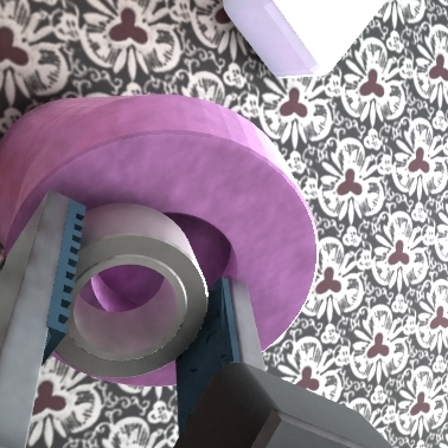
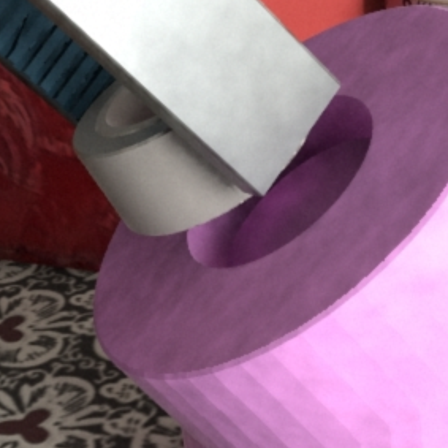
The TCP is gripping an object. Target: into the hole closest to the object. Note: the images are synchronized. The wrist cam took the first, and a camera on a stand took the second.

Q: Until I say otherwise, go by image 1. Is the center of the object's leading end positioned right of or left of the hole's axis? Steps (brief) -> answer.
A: Leading end at [119, 272], hole at [165, 274]
Gap along the axis ≈ 4.2 mm
Pushed straight in, it lands at [119, 262]
Its miss has a component of 44.6 px left
Scale that way ≈ 3.7 px/mm
Offset = 44.6 / 3.7 = 12.1 mm
Answer: Left
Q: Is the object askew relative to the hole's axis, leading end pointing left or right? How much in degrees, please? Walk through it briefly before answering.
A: Leading end at [119, 272]
10 mm back along its center line: [123, 291]
If it were straight, that would be at [119, 296]
The difference has a component of 3.7 px right
At about 4.05 px/mm, that's 3.7 / 4.05 = 0.9 mm
Its back end leans asin(0.9 / 10) = 5° that way, so its leading end points left
Answer: 5° left
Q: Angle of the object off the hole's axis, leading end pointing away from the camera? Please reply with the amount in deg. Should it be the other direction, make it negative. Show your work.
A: If it were straight, the object would be seen about 37° from end-on
It's seen about 29° from end-on
Its back end leans 37 - 29 = 8° closer to the camera, so its leading end points farther from the camera
Answer: 8
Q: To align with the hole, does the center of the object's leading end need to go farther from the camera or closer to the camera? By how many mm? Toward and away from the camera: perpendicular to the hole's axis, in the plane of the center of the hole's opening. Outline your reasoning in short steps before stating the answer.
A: Image 1: leading end at [119, 272], hole at [165, 274]
Image 2: leading end at [217, 165], hole at [276, 179]
Let g be the gap along the axis, d the offset away from image 1's camera, and s the offset to the right in image 1
s ≈ -12.0 mm
In image 1 it looks -2.1 mm out along the axis: 0.6 g + 0.8 d + 0.05 s = -2.1
In image 2 it looks 9.1 mm out along the axis: 0.88 g - 0.37 d - 0.29 s = 9.1
Solving: g = 4.3 mm, d = -5.1 mm
Answer: 5.1 mm farther
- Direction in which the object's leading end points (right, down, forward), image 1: [-0.18, -0.36, 0.92]
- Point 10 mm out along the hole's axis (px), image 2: [242, 141]
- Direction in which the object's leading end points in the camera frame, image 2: [0.52, 0.75, 0.42]
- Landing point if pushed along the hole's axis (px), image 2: [231, 181]
